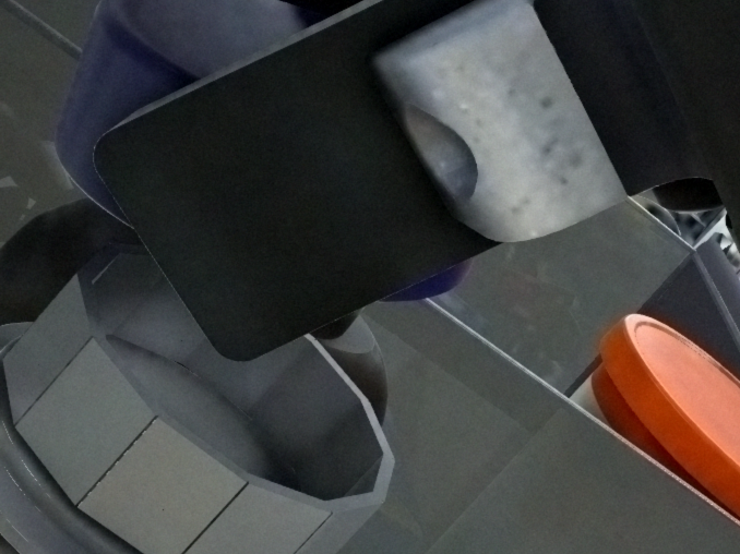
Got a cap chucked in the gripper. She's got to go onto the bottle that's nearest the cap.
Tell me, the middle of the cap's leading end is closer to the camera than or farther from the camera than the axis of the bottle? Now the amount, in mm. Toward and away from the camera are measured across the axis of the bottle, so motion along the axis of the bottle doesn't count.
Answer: farther, 11.8 mm
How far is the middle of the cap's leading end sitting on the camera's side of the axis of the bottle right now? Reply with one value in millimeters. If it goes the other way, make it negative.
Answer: -11.8
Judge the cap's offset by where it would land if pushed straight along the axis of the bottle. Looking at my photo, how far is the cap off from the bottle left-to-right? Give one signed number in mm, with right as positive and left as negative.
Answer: -8.8 mm
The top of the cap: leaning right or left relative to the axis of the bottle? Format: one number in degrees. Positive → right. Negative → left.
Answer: -19
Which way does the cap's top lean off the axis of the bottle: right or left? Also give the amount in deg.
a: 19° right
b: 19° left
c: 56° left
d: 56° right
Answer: b
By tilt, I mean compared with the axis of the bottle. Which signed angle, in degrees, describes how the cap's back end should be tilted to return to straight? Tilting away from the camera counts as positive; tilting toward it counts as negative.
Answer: +5°
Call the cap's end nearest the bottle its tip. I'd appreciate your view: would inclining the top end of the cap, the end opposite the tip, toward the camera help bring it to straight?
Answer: No
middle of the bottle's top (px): (247, 371)
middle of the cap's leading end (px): (273, 197)
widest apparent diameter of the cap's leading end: 436 px
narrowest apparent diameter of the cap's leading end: 153 px
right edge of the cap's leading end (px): (467, 276)
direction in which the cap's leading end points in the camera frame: [-0.40, 0.86, 0.31]
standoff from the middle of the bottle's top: 10.5 mm
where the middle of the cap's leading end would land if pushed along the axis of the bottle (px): (206, 275)
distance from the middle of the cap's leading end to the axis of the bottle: 14.7 mm
